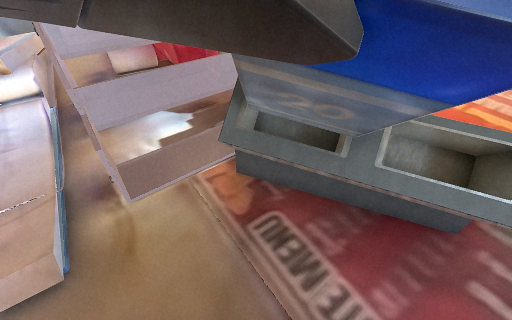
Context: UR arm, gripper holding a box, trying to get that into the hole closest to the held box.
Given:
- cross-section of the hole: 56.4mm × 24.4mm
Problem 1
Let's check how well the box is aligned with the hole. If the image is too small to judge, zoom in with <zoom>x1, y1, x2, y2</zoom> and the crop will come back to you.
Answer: <zoom>210, 20, 420, 230</zoom>
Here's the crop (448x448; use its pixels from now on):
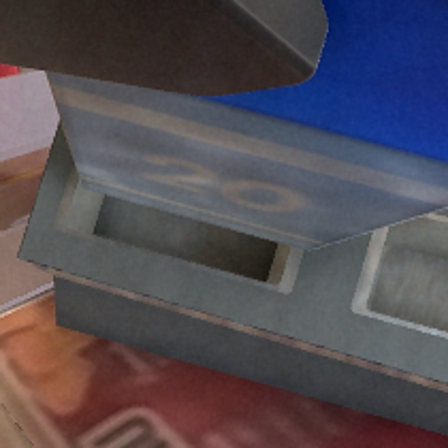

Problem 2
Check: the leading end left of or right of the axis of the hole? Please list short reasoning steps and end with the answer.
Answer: Leading end at (208, 172), hole at (180, 209)
Gap along the axis ≈ 12.0 mm
Pushed straight in, it lands at (206, 188)
Its miss has a component of 26.0 px right
Scale that way ≈ 4.02 px/mm
Offset = 26.0 / 4.02 = 6.5 mm
So: right

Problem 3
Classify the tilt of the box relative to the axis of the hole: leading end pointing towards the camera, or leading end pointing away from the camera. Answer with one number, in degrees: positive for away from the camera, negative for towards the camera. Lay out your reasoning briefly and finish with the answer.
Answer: Leading end at (208, 172)
30 mm back along its center line: (239, 123)
If it were straight, that would be at (213, 114)
The difference has a component of 10.5 px towards the camera
At about 5.73 px/mm, that's 10.5 / 5.73 = 1.8 mm
Its back end leans asin(1.8 / 30) = 3° that way, so its leading end points away from the camera
So: +3

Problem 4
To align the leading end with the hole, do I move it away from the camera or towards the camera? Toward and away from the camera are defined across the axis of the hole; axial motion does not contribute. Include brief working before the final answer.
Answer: Leading end at (208, 172), hole at (180, 209)
Gap along the axis ≈ 12.0 mm
Pushed straight in, it lands at (206, 188)
Its miss has a component of 20.2 px away from the camera
Scale that way ≈ 3.87 px/mm
Offset = 20.2 / 3.87 = 5.2 mm
So: towards

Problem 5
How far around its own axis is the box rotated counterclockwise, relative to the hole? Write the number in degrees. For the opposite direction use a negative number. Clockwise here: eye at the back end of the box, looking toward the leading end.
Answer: +1
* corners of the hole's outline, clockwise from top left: (91, 140), (307, 190), (279, 286), (64, 227)
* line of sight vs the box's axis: 18°
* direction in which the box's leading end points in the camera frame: [0.05, 0.02, 1.00]
